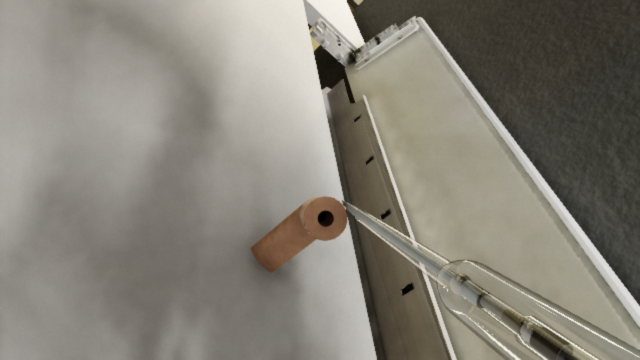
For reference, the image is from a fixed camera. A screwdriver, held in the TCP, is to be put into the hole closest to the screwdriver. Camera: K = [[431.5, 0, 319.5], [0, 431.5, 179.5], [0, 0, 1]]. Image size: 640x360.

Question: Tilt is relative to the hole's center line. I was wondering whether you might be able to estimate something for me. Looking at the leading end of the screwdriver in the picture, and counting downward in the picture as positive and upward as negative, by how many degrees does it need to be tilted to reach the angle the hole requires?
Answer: +17°
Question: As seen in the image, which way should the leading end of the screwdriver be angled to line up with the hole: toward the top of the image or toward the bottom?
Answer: bottom
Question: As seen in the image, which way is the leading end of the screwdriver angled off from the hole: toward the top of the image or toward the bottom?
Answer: top
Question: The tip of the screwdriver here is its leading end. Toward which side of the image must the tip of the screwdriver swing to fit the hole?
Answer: Right
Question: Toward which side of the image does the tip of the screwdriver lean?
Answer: Left
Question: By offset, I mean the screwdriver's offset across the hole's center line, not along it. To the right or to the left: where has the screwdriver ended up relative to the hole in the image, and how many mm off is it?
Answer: To the right, 6 mm
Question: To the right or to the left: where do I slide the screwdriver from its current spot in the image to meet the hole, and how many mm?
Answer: To the left, 6 mm
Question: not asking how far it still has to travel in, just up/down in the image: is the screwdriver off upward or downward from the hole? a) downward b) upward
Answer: b
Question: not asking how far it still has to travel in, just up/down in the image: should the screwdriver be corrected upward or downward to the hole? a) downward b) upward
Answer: a
